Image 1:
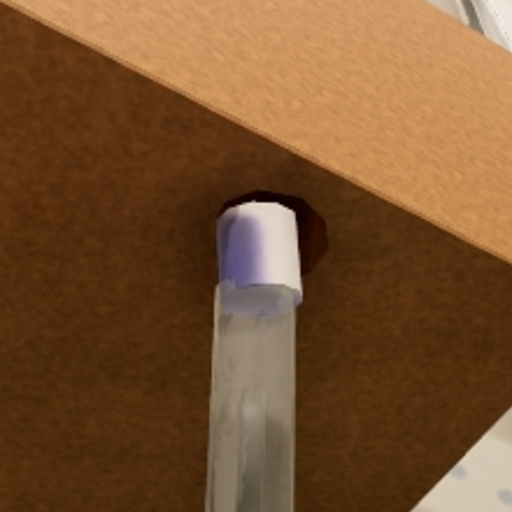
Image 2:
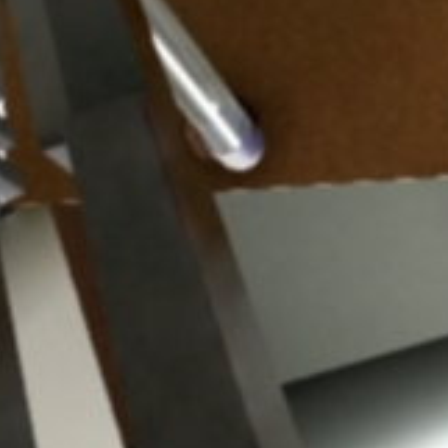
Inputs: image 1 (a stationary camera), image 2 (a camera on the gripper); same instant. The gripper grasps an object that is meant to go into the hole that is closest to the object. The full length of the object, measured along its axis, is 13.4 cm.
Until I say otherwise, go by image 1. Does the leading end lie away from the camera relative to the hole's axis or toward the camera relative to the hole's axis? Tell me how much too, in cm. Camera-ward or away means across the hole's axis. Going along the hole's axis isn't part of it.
toward, 0.42 cm
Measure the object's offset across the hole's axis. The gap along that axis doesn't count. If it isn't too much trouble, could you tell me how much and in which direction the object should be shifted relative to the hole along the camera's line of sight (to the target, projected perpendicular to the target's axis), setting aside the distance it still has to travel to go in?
4.2 mm away from the camera
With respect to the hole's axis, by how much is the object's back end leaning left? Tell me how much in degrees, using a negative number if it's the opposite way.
-1
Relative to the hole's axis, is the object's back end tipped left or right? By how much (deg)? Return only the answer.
right, 1°
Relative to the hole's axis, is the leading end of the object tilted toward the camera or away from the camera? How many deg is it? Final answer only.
toward, 24°
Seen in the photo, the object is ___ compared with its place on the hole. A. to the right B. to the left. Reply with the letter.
B
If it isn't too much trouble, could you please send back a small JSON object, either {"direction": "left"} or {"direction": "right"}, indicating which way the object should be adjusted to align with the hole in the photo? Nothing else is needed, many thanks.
{"direction": "right"}
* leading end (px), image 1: (257, 218)
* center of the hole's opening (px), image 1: (269, 237)
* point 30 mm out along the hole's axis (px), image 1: (262, 451)
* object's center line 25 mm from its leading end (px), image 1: (251, 461)
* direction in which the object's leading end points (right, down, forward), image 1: [-0.04, -0.88, 0.47]
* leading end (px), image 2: (241, 146)
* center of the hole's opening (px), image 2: (222, 128)
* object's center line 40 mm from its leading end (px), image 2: (173, 59)
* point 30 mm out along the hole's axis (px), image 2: (216, 137)
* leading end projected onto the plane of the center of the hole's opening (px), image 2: (241, 145)
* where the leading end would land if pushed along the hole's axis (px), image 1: (258, 203)
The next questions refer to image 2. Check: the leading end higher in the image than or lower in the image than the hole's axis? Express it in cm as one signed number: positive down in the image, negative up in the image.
0.29
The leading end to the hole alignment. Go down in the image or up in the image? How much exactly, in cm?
up, 0.29 cm
